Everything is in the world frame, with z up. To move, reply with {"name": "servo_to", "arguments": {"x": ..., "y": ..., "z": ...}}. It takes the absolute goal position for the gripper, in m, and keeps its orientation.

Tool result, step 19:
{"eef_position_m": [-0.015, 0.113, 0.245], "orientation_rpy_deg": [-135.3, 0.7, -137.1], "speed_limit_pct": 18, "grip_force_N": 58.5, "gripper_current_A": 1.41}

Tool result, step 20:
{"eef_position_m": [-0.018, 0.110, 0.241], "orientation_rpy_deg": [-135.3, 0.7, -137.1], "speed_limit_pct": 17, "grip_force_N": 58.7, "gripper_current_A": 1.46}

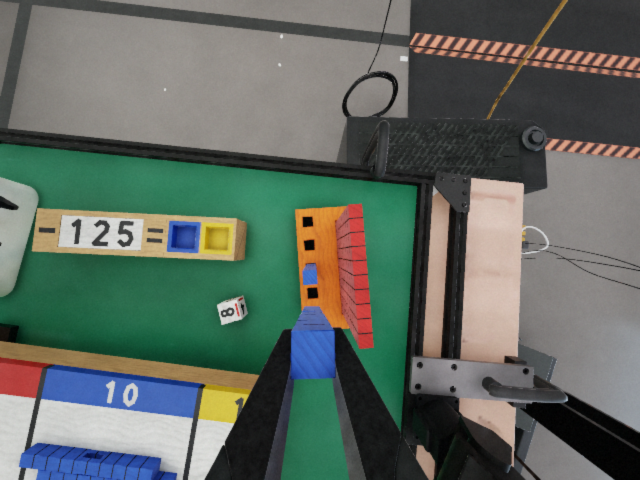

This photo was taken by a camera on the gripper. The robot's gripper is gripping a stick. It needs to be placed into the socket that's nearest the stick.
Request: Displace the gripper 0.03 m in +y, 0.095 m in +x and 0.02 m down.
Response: {"name": "servo_to", "arguments": {"x": 0.077, "y": 0.140, "z": 0.221}}
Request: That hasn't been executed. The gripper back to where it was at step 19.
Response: {"name": "servo_to", "arguments": {"x": -0.015, "y": 0.113, "z": 0.245}}
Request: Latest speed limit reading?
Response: 17%
